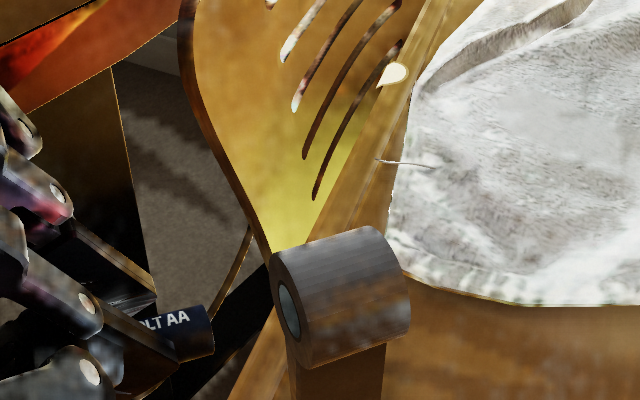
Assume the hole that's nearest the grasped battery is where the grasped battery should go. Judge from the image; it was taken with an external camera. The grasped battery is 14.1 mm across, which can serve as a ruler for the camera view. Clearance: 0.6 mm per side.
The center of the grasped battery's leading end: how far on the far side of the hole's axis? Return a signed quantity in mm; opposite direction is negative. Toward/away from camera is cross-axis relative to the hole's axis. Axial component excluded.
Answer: 4.9
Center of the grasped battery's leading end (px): [208, 328]
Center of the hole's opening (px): [289, 311]
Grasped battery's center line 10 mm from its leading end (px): [172, 338]
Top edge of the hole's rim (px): [281, 284]
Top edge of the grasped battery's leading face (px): [202, 303]
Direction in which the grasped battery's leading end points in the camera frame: [0.92, -0.20, 0.34]
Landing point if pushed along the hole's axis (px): [283, 304]
